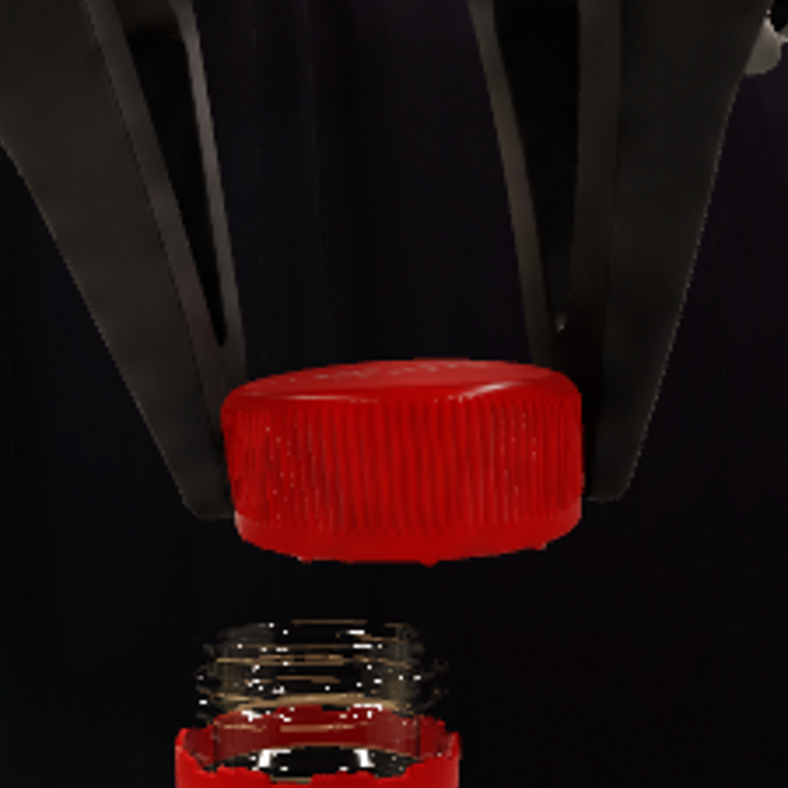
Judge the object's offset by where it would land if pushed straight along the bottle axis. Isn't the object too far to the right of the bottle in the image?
Yes

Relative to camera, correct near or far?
Far

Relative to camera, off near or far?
Near

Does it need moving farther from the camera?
Yes.

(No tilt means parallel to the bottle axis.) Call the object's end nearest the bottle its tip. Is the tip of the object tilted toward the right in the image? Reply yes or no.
yes

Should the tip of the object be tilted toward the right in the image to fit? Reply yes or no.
no

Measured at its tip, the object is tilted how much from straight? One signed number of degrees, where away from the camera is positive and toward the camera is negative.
+18°

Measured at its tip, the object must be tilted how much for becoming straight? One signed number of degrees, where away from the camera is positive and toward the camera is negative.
-18°

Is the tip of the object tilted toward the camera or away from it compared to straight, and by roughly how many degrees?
Away from the camera, 18°
